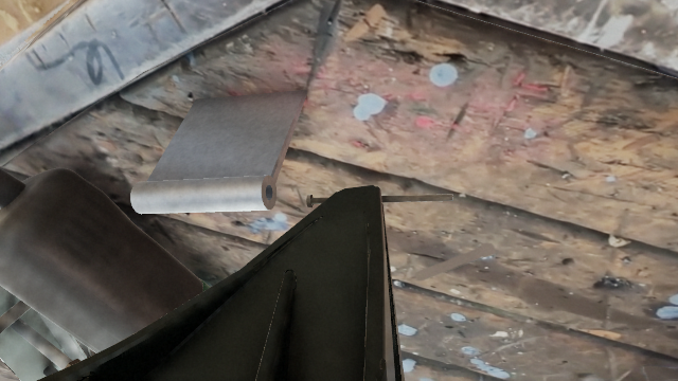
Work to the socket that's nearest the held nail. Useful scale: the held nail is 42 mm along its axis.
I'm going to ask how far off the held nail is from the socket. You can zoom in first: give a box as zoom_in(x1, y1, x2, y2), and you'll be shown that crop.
zoom_in(210, 100, 420, 310)
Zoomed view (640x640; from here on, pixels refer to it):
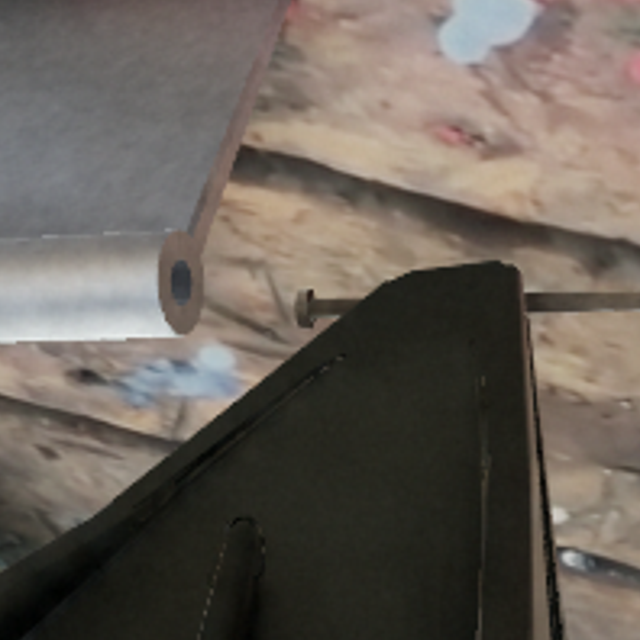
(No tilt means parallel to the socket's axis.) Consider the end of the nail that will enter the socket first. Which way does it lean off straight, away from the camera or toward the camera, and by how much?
Toward the camera, 6°
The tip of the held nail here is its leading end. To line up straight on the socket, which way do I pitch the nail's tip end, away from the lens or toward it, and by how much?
Away from the lens, 6°
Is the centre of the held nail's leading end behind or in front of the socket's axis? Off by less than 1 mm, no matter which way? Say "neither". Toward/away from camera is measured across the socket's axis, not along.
In front
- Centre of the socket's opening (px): (181, 282)
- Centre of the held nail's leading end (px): (300, 308)
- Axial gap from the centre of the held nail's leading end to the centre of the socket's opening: 14.1 mm
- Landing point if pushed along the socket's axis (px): (169, 313)
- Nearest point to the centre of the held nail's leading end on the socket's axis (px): (311, 277)
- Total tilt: 6 deg
